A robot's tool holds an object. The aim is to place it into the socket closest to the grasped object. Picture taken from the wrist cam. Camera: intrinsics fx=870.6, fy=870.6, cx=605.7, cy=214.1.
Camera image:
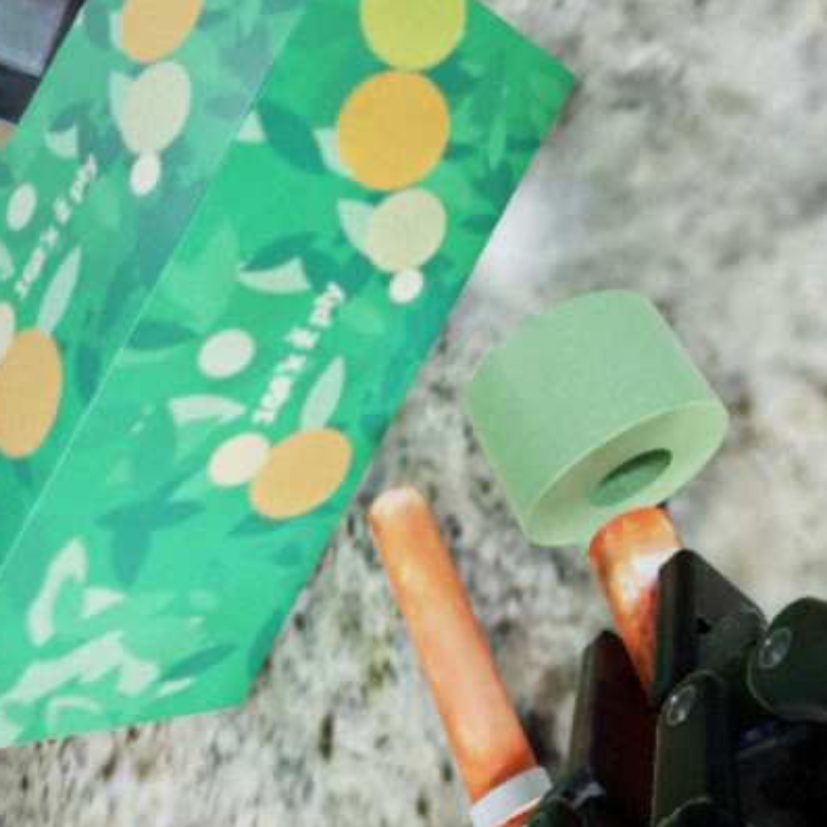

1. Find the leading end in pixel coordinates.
(629, 538)
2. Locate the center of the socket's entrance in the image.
(631, 478)
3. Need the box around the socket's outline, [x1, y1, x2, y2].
[588, 448, 672, 507]
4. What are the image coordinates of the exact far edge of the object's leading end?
(641, 558)
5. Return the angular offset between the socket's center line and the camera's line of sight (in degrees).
70
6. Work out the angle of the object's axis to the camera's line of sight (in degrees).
60
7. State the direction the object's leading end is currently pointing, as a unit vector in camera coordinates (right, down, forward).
[-0.37, -0.55, 0.75]
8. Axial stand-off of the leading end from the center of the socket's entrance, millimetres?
11.8 mm
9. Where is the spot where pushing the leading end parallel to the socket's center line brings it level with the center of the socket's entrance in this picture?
(602, 489)
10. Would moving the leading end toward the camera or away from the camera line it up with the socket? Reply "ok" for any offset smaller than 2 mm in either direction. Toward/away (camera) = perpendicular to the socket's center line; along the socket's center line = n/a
away
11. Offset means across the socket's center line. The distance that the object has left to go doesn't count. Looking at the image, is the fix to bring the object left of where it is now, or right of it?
The fix is to bring it right.
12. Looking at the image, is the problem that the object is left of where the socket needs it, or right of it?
It's left of it.
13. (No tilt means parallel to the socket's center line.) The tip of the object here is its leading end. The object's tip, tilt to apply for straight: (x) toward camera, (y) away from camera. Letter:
x
